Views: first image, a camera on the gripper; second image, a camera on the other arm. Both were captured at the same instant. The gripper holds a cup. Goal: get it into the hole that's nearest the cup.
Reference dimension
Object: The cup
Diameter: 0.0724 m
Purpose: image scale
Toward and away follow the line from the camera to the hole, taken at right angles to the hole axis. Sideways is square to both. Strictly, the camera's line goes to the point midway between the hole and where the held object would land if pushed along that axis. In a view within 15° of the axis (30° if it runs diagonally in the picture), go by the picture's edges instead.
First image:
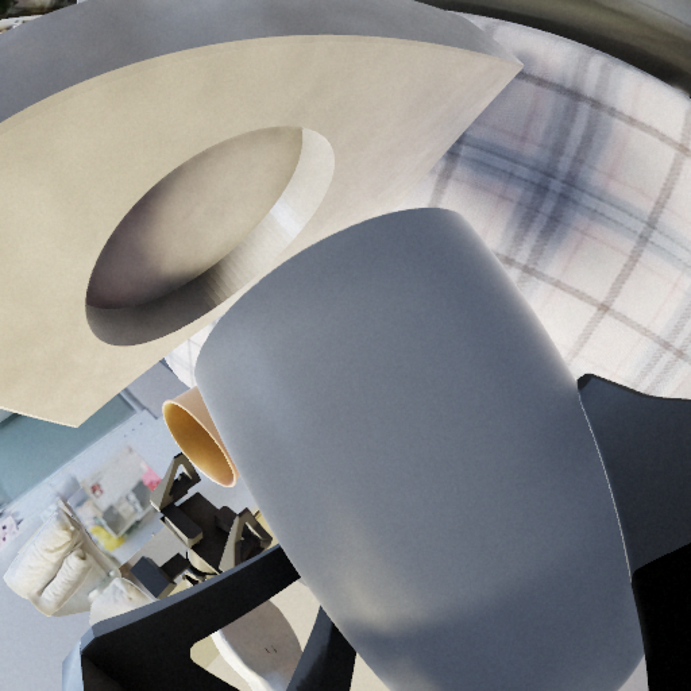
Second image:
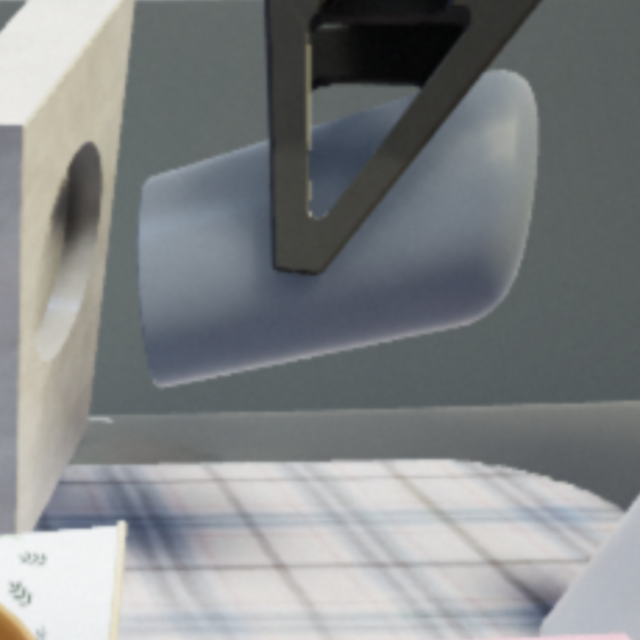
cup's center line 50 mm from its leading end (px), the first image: (454, 507)
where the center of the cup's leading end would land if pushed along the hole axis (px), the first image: (257, 221)
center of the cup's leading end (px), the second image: (155, 287)
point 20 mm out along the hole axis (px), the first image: (269, 310)
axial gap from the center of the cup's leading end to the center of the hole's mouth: 33.1 mm
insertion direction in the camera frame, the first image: [-0.65, -0.76, -0.02]
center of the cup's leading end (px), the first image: (343, 321)
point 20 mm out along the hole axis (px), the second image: (121, 263)
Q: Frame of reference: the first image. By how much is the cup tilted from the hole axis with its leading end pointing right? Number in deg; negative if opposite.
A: 10
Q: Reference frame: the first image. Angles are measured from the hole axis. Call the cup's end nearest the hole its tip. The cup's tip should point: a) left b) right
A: a
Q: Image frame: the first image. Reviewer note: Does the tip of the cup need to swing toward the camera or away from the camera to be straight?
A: The tip needs to swing 16° toward the camera.
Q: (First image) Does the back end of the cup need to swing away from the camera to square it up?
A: Yes
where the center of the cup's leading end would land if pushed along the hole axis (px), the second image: (71, 279)
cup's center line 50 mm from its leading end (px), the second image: (310, 248)
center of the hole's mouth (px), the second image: (68, 258)
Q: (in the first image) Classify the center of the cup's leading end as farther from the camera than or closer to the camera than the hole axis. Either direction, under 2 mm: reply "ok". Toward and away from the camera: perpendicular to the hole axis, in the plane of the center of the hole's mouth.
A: ok
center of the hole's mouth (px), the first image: (220, 250)
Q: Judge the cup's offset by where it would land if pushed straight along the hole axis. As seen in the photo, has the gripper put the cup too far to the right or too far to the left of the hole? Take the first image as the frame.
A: It has put it too far to the right.
